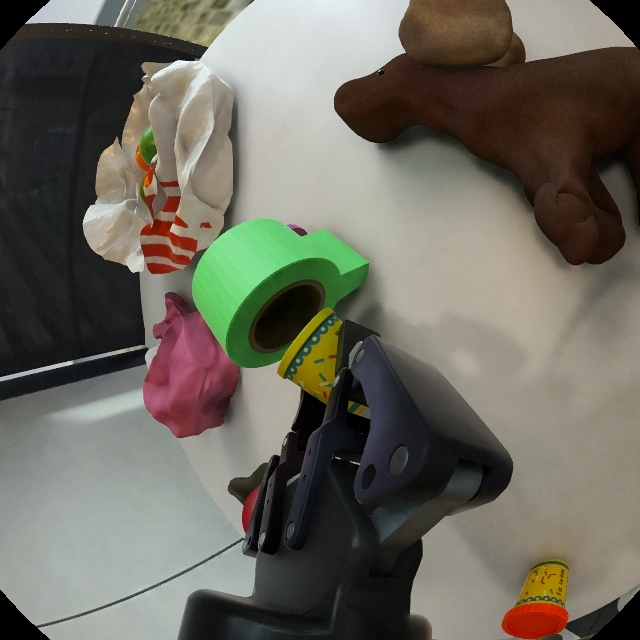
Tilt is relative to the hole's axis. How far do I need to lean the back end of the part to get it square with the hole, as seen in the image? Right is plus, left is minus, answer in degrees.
-9°
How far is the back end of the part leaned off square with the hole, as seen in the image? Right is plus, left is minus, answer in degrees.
9°
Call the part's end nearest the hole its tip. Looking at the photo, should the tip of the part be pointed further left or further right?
It should be pointed further right.
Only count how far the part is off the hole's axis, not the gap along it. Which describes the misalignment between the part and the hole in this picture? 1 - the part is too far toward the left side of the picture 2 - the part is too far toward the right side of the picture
1
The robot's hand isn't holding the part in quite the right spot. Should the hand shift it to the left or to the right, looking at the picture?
It should shift it to the right.
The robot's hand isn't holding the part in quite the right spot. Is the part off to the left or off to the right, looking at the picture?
It's off to the left.
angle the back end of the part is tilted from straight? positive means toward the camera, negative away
-16°
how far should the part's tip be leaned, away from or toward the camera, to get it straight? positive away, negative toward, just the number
+16°
